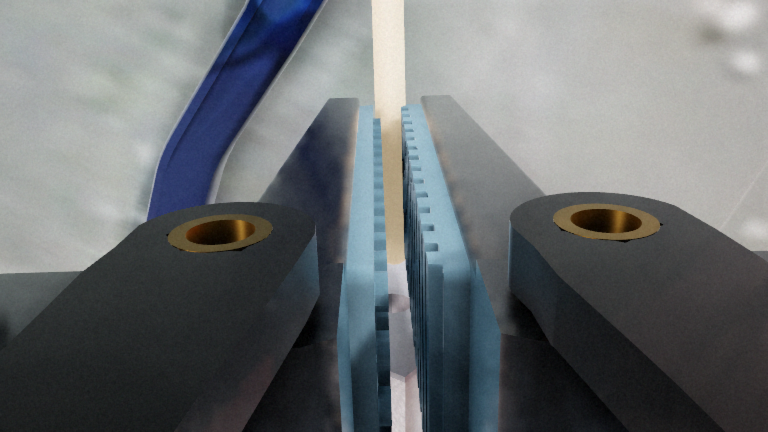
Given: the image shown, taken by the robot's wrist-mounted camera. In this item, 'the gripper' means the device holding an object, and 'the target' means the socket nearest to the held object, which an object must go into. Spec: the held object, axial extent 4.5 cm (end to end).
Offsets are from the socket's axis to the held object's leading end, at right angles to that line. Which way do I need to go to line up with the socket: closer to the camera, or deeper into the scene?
Deeper into the scene.

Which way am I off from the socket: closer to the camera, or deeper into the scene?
Closer to the camera.

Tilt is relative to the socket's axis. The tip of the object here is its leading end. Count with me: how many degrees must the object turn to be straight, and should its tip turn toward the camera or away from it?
4 degrees, away from the camera.

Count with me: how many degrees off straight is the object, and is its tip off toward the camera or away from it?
4 degrees, toward the camera.
